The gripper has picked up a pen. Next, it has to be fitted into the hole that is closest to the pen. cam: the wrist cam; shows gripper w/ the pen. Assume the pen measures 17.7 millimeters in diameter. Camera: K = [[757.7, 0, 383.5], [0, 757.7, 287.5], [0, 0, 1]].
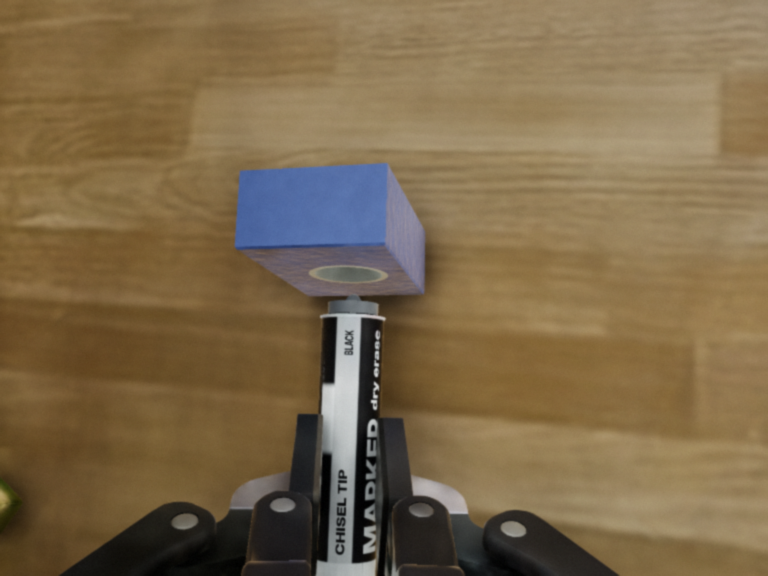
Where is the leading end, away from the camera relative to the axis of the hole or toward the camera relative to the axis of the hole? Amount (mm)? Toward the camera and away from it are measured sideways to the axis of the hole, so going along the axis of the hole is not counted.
toward, 6.3 mm
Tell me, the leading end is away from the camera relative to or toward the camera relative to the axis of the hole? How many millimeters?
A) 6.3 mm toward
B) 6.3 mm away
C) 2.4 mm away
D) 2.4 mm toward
A
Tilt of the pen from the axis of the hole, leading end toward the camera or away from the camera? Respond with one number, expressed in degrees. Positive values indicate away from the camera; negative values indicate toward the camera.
-4
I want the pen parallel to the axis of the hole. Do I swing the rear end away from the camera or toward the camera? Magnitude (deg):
toward, 4°
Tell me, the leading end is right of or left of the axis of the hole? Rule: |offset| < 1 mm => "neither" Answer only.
right
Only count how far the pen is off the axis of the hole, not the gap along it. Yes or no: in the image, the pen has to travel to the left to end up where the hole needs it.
Yes
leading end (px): [353, 294]
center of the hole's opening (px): [348, 274]
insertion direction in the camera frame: [0.03, -0.98, 0.20]
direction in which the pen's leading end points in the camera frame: [0.03, -0.99, 0.14]
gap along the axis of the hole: 6.8 mm
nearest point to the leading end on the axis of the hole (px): [347, 298]
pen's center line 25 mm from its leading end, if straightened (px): [350, 385]
